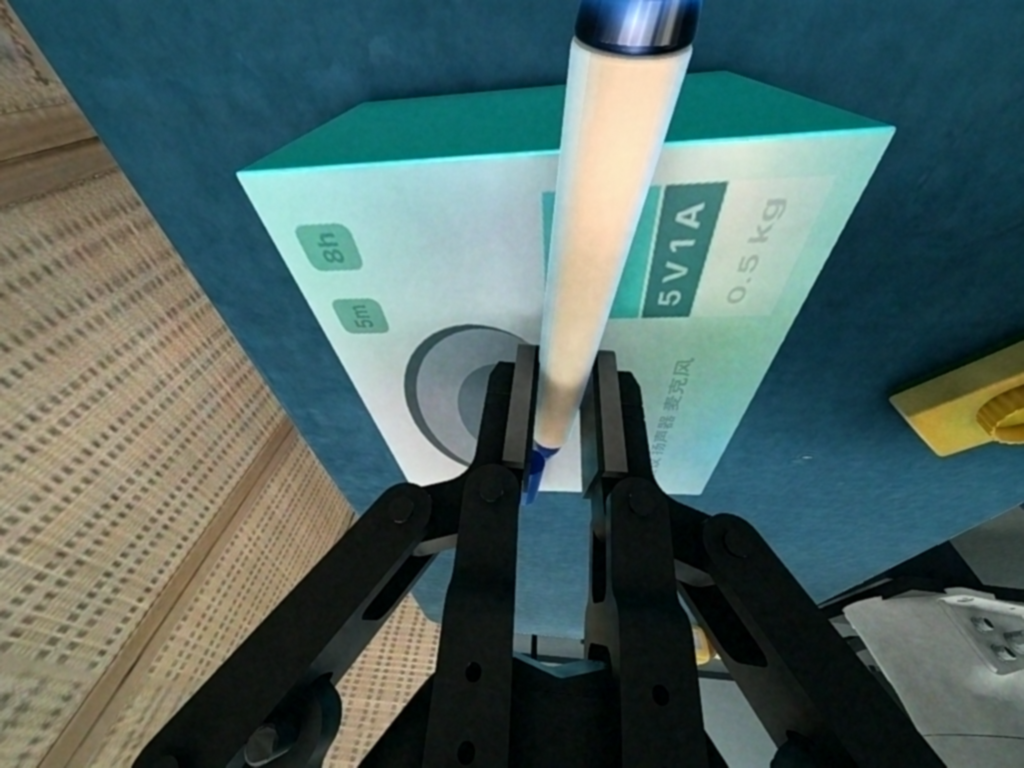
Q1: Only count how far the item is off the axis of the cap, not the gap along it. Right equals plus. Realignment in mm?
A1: -6 mm

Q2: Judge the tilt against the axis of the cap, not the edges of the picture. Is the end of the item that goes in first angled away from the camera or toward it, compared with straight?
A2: away

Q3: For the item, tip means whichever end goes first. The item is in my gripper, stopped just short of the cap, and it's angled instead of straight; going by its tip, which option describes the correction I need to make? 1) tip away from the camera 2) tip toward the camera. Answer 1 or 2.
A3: 2

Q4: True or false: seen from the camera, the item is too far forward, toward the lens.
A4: True

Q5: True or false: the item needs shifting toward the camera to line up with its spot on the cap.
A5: False
